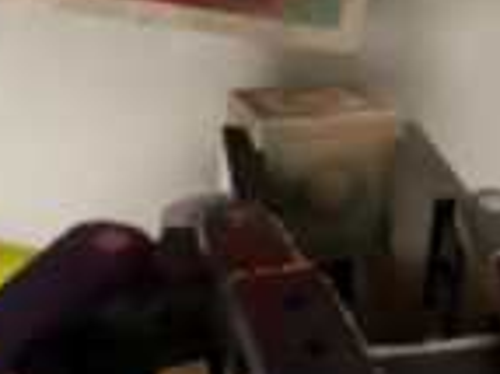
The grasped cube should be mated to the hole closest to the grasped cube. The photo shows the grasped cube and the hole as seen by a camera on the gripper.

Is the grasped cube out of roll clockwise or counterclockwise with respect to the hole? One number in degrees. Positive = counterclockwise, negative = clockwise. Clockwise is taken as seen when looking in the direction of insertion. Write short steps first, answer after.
Across its leading end, its midline runs from [240, 241] to [373, 228]
Matched to the hole, that would run from [239, 237] to [376, 232]
So it's rolled about 9° counterclockwise
Final answer: 9
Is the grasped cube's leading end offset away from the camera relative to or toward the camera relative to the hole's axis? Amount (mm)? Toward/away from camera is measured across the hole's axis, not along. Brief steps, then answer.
Leading end at [308, 235], hole at [294, 278]
Gap along the axis ≈ 6.4 mm
Pushed straight in, it lands at [307, 263]
Its miss has a component of 15.0 px away from the camera
Scale that way ≈ 1.88 px/mm
Offset = 15.0 / 1.88 = 8.0 mm
Final answer: Away, 8.0 mm
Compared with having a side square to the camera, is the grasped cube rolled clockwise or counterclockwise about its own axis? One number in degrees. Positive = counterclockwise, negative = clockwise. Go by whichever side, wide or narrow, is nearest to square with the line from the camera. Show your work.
Across its leading end, its midline runs from [240, 241] to [373, 228]
Square to the camera, that would run from [239, 233] to [377, 235]
So it's rolled about 17° counterclockwise
Final answer: 17
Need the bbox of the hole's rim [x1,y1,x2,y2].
[218, 248, 381, 312]
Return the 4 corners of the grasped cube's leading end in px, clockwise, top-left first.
[227, 217], [351, 206], [398, 253], [255, 268]
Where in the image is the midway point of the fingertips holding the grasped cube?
[317, 167]
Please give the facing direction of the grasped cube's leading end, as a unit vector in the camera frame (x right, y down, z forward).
[0.04, 0.98, 0.19]
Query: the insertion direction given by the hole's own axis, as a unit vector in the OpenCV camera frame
[0.04, 0.98, 0.18]
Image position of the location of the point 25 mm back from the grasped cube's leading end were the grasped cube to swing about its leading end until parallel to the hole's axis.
[309, 118]
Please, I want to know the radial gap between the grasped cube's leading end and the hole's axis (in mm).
8.4 mm
